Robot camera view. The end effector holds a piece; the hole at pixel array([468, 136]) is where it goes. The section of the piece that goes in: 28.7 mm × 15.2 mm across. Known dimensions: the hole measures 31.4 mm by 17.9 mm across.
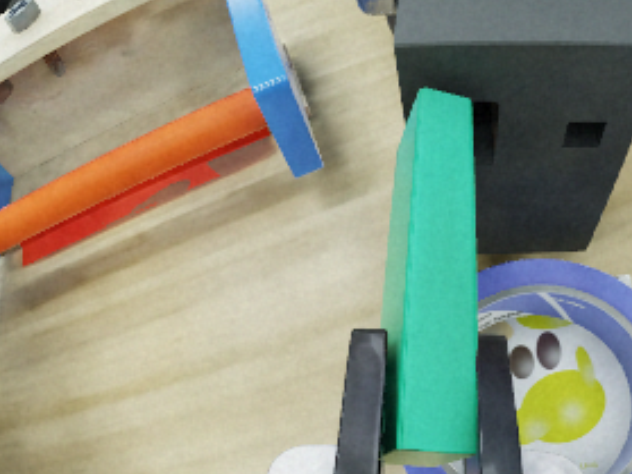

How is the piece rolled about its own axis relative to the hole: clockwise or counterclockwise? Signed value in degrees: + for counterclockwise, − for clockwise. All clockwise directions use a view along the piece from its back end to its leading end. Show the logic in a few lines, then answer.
Across its leading end, its midline runs from (406, 121) to (457, 133)
Matched to the hole, that would run from (406, 128) to (458, 127)
So it's rolled about 19° clockwise
=> -19
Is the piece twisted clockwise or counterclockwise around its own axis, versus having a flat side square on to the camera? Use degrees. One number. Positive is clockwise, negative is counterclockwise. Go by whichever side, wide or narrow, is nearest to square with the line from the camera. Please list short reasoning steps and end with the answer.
Across its leading end, its midline runs from (406, 121) to (457, 133)
Square to the camera, that would run from (406, 126) to (458, 128)
So it's rolled about 15° clockwise
=> 15
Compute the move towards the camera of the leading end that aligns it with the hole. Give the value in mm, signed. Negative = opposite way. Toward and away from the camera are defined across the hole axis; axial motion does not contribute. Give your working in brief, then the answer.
Leading end at (432, 127), hole at (468, 136)
Gap along the axis ≈ 6.6 mm
Pushed straight in, it lands at (432, 111)
Its miss has a component of 25.7 px closer to the camera
Scale that way ≈ 2.17 px/mm
Offset = 25.7 / 2.17 = 11.8 mm
=> -11.8
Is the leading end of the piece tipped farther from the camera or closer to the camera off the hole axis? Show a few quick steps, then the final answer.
Leading end at (432, 127)
50 mm back along its center line: (425, 284)
If it were straight, that would be at (428, 289)
The difference has a component of 4.7 px closer to the camera
At about 1.69 px/mm, that's 4.7 / 1.69 = 2.8 mm
Its back end leans asin(2.8 / 50) = 3° that way, so its leading end points farther from the camera
=> farther
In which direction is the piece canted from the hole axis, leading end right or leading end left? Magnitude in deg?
right, 1°
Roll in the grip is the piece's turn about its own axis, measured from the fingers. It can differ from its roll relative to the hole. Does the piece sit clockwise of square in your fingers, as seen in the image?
Yes
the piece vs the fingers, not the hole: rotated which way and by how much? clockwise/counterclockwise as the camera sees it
clockwise, 13°
